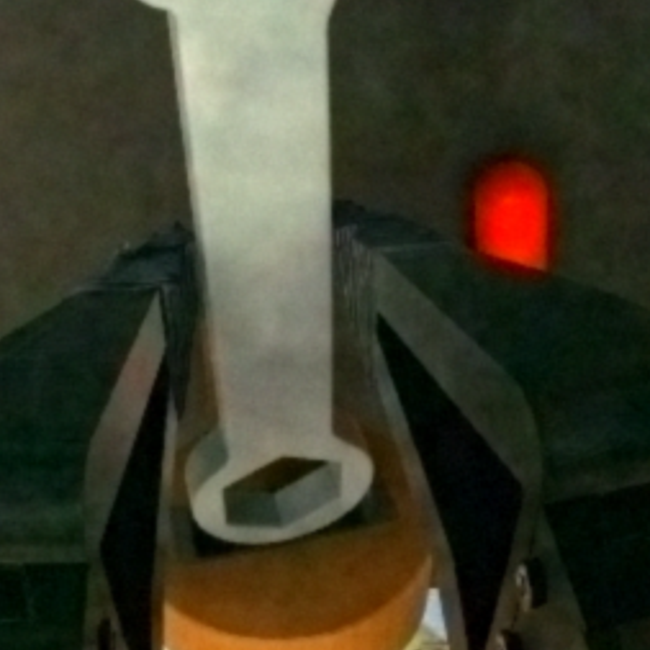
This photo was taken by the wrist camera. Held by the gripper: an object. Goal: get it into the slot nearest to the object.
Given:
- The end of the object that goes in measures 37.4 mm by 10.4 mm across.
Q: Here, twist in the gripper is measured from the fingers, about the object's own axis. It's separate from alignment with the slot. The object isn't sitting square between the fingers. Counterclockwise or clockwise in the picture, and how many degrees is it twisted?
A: Counterclockwise, 8°

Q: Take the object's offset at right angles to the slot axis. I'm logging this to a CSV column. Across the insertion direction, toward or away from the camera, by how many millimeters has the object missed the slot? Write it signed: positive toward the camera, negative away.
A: 4.4

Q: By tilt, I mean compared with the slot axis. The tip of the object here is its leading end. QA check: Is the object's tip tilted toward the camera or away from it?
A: The tip is tilted 8° away from the camera.

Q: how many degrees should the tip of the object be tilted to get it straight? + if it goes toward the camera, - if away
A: +8°

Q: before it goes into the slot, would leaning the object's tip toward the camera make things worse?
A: no
